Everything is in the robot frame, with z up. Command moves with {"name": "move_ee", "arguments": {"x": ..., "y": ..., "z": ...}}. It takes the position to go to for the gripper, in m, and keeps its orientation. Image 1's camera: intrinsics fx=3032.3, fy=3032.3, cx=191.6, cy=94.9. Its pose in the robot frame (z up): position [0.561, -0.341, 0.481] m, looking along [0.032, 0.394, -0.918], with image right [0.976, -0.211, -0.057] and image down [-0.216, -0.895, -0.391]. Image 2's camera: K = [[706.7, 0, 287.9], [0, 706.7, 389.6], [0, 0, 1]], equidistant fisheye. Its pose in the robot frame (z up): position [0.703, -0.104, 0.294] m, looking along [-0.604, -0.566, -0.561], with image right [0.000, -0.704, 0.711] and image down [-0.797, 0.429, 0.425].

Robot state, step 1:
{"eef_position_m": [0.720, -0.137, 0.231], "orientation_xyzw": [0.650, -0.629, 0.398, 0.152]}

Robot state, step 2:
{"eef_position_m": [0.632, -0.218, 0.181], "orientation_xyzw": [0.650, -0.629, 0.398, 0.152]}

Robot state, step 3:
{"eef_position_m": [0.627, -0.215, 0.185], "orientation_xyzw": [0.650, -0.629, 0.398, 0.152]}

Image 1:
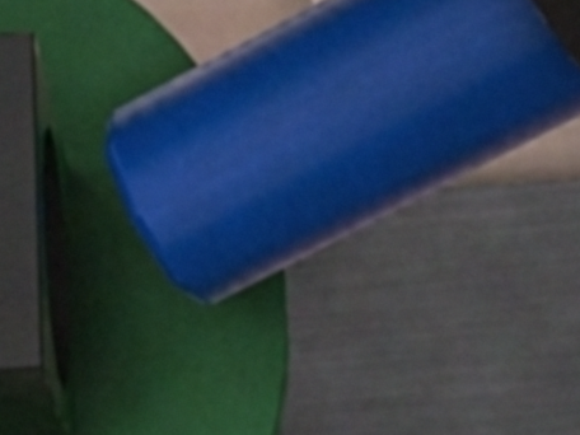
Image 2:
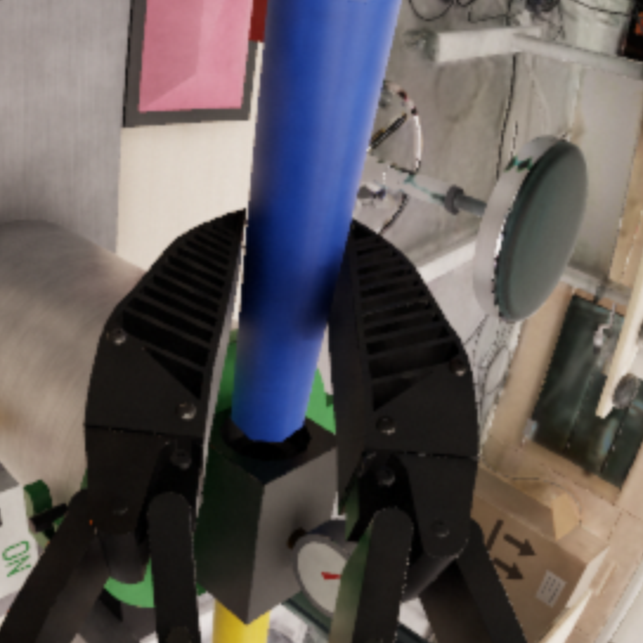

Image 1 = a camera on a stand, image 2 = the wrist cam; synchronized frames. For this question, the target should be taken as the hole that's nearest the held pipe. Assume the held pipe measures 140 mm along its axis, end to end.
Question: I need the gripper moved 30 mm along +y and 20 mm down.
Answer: {"name": "move_ee", "arguments": {"x": 0.627, "y": -0.185, "z": 0.165}}
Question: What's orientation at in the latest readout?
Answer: [0.650, -0.629, 0.398, 0.152]
